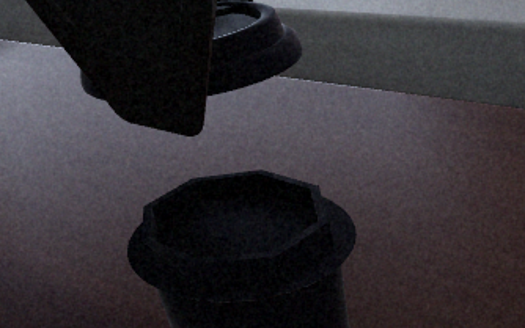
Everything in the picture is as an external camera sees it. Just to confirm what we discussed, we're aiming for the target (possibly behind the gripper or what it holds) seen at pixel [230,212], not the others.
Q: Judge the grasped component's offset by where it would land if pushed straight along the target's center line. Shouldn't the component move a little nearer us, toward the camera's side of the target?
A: Yes
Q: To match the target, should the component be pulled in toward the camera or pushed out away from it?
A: Pulled in
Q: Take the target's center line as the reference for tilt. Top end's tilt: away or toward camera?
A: away
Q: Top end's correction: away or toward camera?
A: toward
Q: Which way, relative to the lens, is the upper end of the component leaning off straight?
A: Away from the lens
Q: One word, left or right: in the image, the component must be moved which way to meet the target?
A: right
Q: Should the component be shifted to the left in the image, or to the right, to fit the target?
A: It should be shifted to the right.
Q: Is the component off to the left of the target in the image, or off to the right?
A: It's off to the left.
